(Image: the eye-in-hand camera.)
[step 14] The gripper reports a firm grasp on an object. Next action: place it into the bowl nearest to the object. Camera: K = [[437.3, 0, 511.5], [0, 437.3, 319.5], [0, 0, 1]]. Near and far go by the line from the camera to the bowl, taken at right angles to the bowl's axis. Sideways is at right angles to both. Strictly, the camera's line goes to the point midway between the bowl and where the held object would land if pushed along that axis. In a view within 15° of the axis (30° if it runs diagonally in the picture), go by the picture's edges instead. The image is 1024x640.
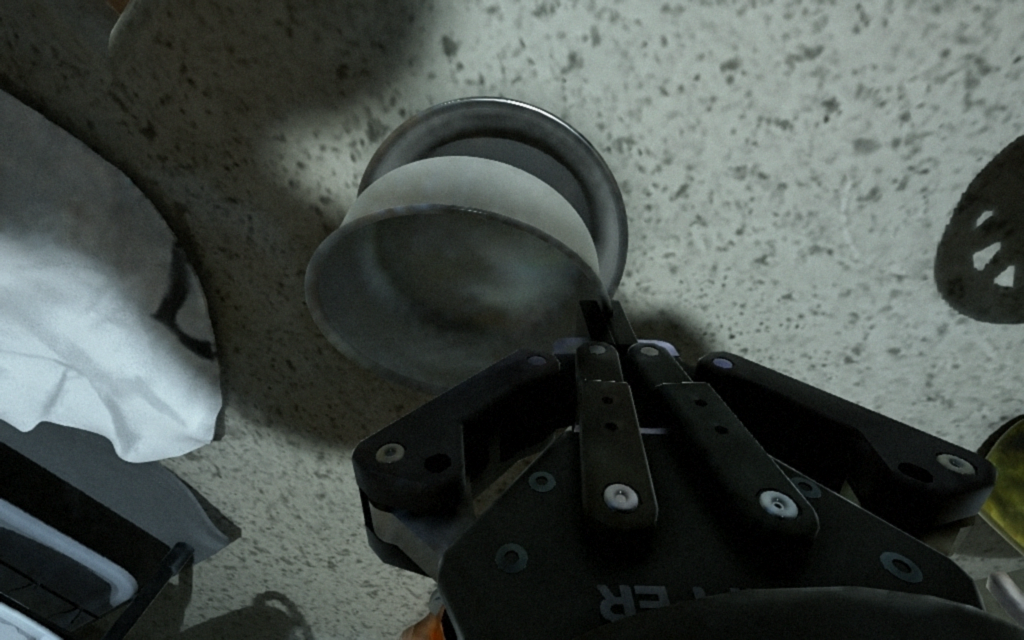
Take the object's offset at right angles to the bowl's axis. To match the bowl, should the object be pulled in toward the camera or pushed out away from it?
Pushed out
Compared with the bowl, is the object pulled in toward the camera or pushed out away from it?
Pulled in
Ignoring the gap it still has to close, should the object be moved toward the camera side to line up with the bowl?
No
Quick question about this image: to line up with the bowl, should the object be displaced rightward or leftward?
It should be displaced rightward.
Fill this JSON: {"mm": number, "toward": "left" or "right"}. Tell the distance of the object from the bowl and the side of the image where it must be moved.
{"mm": 5.2, "toward": "right"}
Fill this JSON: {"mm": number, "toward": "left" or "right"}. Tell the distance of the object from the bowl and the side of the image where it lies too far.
{"mm": 5.2, "toward": "left"}
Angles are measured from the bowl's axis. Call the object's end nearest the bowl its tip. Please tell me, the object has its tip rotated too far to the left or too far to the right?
Too far to the left.
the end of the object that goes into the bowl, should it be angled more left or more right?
right
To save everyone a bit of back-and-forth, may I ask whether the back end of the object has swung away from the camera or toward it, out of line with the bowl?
Away
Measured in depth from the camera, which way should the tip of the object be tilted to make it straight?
Away from the camera
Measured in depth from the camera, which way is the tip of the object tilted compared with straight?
Toward the camera
